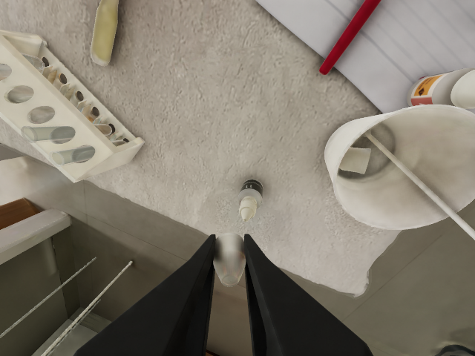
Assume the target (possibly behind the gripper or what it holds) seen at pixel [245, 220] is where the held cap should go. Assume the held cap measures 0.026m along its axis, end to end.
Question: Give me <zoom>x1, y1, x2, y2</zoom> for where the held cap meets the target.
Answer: <zoom>180, 200, 280, 300</zoom>
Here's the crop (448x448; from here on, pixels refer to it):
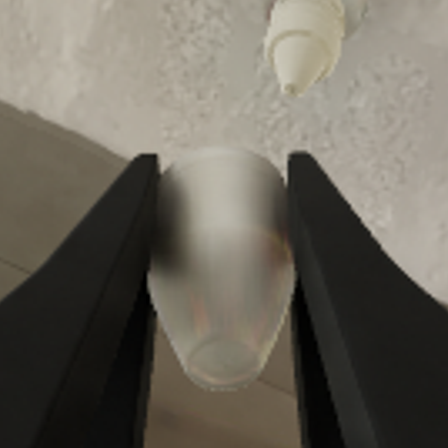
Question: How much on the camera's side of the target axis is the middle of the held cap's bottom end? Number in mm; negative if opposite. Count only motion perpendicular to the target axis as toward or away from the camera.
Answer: -6.5
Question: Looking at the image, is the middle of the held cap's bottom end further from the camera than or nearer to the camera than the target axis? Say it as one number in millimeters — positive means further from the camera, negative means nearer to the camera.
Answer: 6.5
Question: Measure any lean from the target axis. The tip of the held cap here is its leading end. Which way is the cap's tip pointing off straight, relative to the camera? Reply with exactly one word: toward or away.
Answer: away
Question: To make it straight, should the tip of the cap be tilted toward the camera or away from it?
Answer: The tip should be tilted 4° toward the camera.
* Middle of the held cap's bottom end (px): (220,198)
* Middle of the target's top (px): (292,89)
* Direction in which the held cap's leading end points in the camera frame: [-0.06, -0.37, 0.93]
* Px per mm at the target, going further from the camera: 5.0
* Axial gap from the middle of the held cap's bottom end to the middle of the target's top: 20.6 mm
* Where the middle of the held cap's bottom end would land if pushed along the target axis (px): (251,109)
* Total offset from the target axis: 8.5 mm
